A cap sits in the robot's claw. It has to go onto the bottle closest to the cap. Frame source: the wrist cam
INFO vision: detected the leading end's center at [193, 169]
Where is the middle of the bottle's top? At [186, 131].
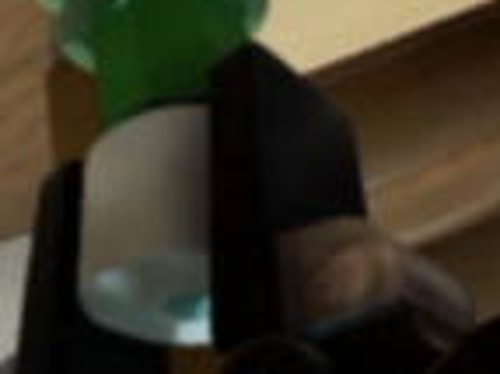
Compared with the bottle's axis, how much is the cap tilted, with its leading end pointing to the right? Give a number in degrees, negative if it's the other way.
+7
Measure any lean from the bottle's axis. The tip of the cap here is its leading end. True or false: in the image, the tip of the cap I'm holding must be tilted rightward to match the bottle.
False
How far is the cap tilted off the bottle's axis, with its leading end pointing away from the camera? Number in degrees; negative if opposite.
+12
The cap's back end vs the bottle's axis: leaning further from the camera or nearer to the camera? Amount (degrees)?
Nearer, 12°
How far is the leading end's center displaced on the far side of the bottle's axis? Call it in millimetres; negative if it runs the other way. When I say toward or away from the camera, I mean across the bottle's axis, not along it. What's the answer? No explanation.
-0.3
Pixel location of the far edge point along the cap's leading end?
[201, 222]
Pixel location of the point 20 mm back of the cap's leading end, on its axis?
[198, 301]
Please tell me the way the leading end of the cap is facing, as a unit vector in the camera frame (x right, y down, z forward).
[-0.04, -0.78, 0.62]
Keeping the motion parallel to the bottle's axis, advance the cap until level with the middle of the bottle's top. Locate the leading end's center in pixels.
[185, 130]
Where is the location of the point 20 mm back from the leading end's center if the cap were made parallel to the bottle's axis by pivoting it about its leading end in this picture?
[221, 308]
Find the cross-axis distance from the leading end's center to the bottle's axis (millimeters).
0.3 mm
